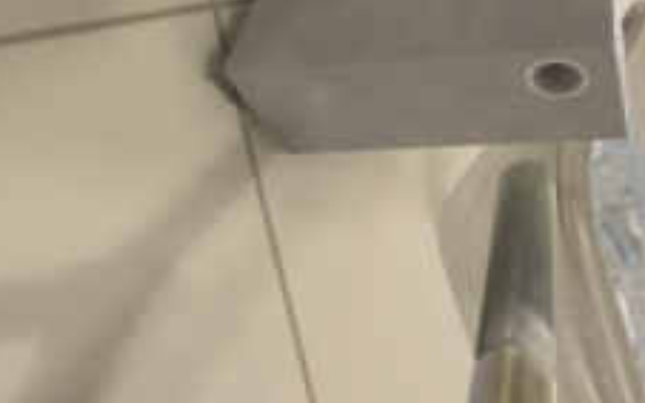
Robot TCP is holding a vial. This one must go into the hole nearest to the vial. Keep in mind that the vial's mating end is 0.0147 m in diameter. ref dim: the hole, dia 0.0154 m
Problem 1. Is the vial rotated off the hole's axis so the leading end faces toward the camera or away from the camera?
Away
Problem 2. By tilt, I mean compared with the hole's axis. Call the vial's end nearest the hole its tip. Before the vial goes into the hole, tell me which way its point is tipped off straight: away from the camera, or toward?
Away
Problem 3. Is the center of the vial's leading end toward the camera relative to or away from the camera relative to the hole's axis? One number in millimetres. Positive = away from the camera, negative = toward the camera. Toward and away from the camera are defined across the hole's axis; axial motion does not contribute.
-4.5
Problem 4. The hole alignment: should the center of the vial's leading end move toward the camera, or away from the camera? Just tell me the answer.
Away
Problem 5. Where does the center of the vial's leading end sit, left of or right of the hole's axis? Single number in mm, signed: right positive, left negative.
-6.6
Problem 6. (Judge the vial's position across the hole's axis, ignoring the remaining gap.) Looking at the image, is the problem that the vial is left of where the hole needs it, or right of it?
It's left of it.
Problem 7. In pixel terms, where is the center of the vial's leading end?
[527, 183]
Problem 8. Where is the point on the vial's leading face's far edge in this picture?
[526, 207]
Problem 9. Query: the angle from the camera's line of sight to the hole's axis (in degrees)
54.0°
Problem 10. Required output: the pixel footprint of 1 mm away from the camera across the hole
2.1
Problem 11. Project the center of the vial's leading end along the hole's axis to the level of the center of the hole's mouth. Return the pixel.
[535, 68]
